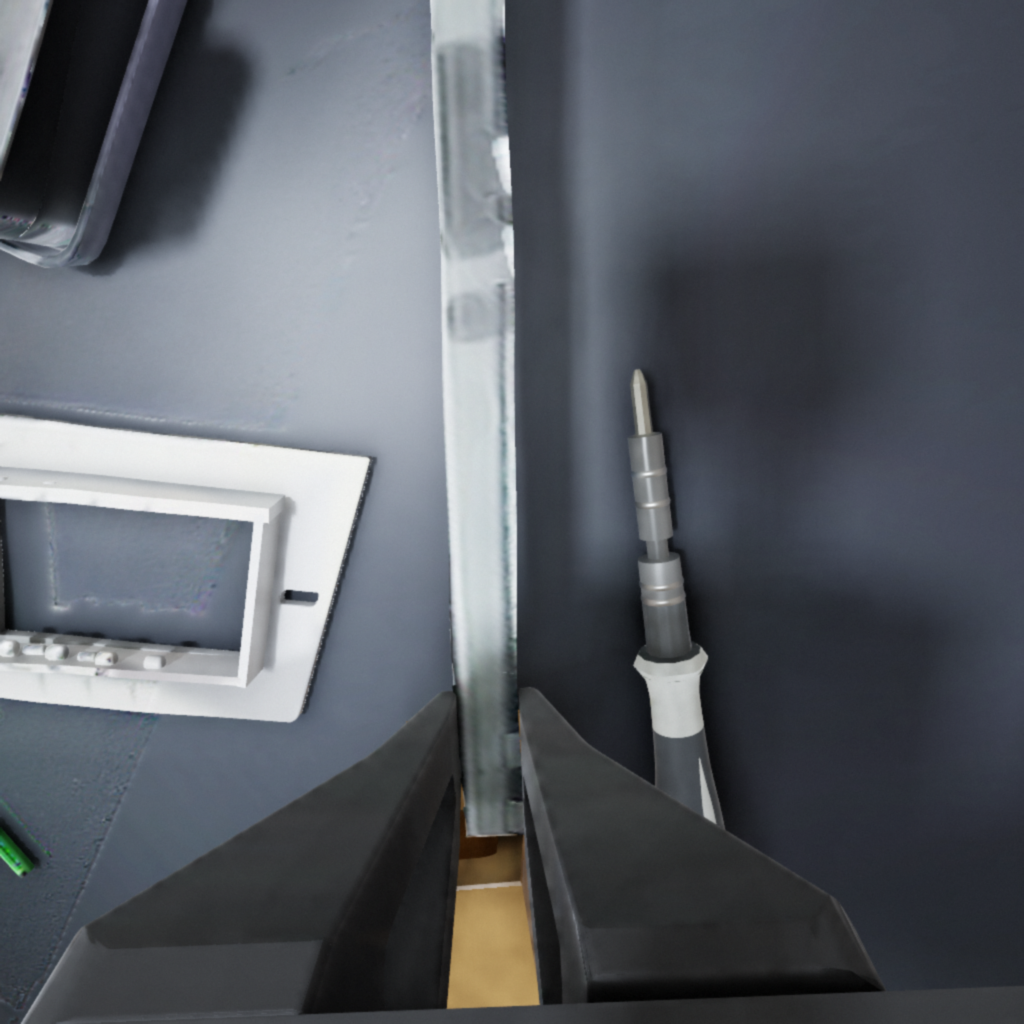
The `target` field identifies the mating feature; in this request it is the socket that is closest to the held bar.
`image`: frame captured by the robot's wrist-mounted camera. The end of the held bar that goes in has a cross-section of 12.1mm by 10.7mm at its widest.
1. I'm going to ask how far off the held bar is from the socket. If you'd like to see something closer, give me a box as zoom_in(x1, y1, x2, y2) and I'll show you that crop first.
zoom_in(330, 640, 630, 940)
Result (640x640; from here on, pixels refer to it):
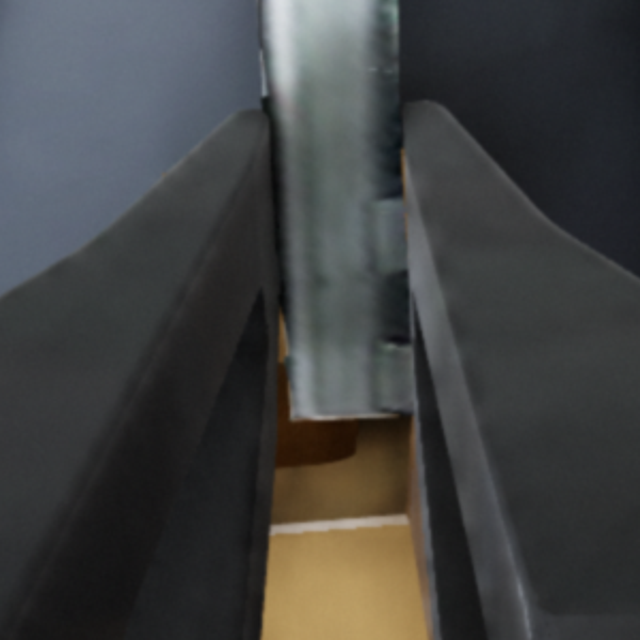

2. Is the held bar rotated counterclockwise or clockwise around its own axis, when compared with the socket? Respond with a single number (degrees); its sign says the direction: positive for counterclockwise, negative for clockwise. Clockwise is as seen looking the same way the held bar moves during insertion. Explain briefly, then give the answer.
Across its leading end, its midline runs from [289, 386] to [412, 379]
Matched to the socket, that would run from [289, 382] to [412, 383]
So it's rolled about 6° counterclockwise
=> 6

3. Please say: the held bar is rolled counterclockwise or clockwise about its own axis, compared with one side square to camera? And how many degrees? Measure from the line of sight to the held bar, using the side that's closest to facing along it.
Clockwise, 1°

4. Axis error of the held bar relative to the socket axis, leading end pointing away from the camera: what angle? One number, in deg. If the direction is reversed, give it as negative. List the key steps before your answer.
If it were straight, the held bar would be seen about 55° from end-on
It's seen about 58° from end-on
Its back end leans 58 - 55 = 3° farther from the camera, so its leading end points closer to the camera
=> -3

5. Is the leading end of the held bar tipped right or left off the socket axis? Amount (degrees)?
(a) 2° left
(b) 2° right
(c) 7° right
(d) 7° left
d

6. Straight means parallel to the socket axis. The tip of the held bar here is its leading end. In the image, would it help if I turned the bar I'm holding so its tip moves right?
Yes

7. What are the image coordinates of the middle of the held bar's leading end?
[351, 383]

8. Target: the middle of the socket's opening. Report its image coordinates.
[287, 411]

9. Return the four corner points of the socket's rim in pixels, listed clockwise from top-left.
[227, 366], [366, 354], [354, 462], [199, 475]

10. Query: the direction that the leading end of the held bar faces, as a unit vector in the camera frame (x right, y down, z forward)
[0.03, 0.99, 0.15]

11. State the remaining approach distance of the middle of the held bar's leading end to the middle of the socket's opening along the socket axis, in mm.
1.8 mm

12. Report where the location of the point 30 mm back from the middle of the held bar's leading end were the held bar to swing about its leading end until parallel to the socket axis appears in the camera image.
[297, 53]

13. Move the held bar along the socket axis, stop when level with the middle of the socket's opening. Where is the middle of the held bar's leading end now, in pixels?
[354, 402]
